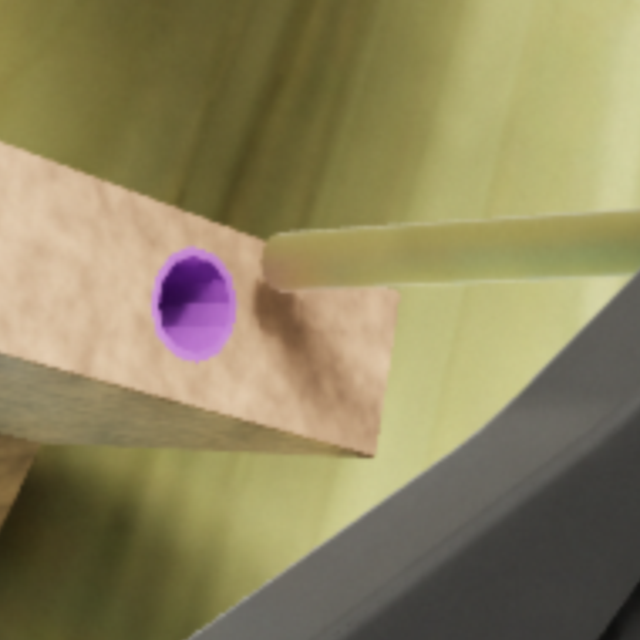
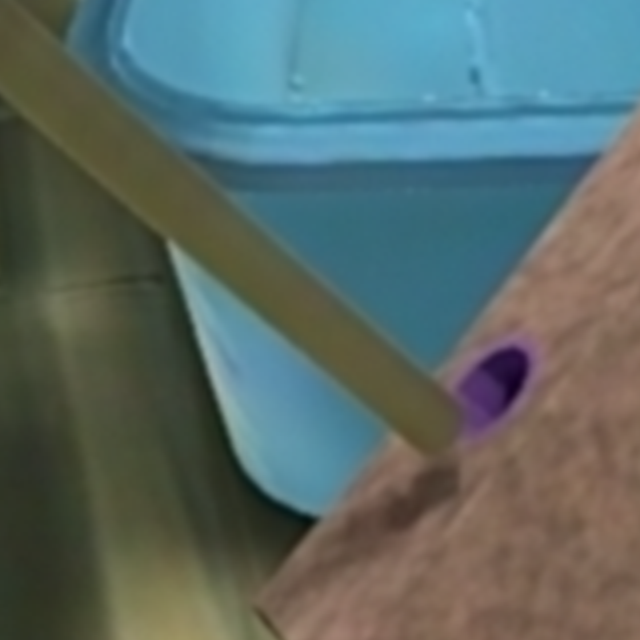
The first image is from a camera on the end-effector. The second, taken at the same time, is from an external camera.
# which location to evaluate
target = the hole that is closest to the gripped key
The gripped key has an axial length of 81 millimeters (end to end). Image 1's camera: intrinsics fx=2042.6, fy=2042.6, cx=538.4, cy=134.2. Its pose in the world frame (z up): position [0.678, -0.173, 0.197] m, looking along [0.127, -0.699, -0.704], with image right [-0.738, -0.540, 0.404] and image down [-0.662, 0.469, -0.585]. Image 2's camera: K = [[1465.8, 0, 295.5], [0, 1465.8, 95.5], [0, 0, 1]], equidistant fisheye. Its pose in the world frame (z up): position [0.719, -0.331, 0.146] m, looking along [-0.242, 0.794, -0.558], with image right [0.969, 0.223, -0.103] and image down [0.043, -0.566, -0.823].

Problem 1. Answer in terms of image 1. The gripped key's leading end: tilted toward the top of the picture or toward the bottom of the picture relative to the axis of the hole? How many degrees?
Down, 1°
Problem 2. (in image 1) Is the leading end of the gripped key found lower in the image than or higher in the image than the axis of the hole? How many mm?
Higher, 3 mm
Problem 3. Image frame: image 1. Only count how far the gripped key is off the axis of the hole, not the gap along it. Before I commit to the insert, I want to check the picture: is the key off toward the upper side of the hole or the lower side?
It's off toward the upper side in the picture.
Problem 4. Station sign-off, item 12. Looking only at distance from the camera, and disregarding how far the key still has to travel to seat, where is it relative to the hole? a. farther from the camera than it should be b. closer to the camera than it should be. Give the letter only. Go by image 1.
a
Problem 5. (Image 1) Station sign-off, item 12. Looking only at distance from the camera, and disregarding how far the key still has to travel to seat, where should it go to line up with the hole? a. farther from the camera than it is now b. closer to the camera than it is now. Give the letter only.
b
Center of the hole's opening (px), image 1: (194, 304)
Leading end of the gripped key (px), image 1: (281, 262)
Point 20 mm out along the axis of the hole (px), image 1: (399, 301)
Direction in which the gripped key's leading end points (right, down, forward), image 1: [-0.80, 0.07, 0.59]
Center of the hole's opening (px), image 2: (489, 388)
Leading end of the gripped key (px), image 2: (442, 429)
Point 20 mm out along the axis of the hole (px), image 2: (288, 214)
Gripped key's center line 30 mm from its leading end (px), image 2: (104, 141)
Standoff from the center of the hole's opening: 4 mm
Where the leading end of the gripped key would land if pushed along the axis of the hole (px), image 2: (478, 458)
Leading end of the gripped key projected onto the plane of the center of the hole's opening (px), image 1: (246, 263)
